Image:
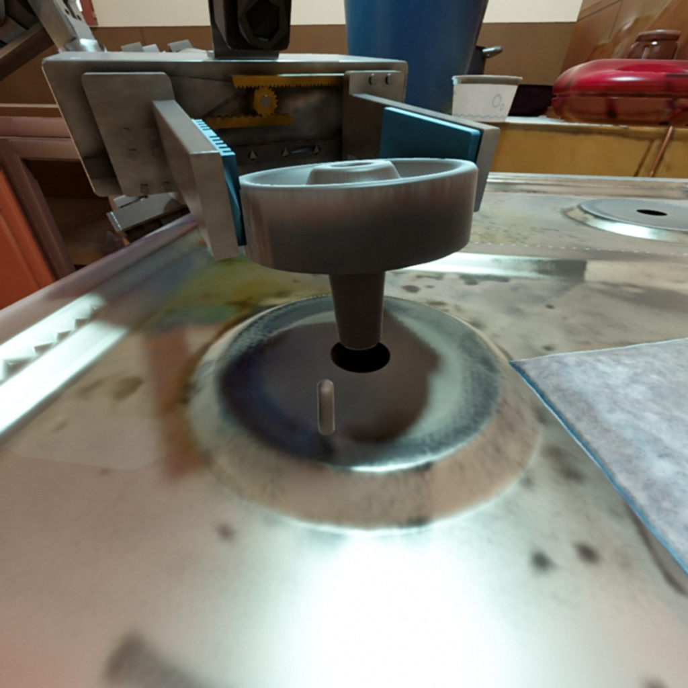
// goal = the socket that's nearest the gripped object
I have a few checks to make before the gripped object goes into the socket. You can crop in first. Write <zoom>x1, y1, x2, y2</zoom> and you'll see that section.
<zoom>280, 190, 530, 440</zoom>
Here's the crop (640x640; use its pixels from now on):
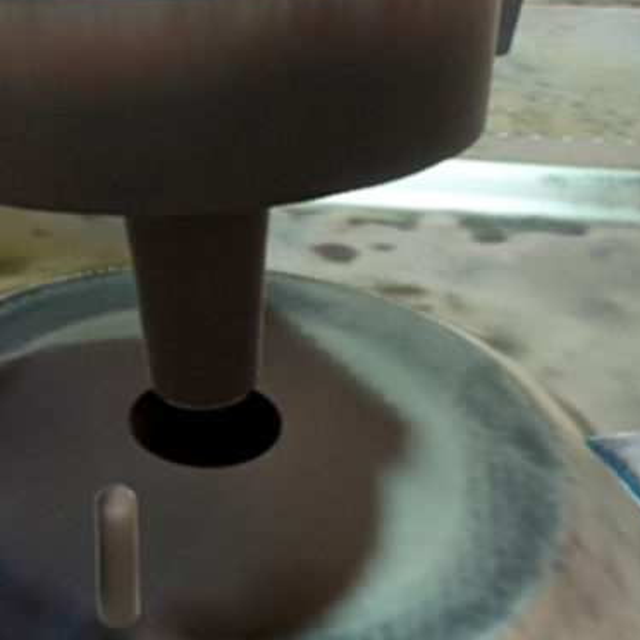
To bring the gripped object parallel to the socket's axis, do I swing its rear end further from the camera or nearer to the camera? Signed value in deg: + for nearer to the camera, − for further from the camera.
2.9
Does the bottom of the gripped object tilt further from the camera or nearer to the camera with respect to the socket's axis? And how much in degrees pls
Nearer, 2.9°
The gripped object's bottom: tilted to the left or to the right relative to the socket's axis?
Right
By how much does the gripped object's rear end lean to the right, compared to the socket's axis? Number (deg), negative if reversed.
-4.4
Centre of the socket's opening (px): (204, 419)
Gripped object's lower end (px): (204, 382)
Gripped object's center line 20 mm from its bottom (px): (198, 241)
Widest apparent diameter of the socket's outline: 155 px
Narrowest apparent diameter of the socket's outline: 90 px
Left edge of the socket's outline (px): (127, 416)
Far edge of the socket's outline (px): (206, 377)
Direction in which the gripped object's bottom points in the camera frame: [0.06, 0.86, 0.51]
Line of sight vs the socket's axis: 54.3°
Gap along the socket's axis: 6.3 mm
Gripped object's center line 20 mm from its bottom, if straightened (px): (210, 244)
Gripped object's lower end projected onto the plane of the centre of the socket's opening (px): (202, 421)
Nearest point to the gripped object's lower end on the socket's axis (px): (206, 381)
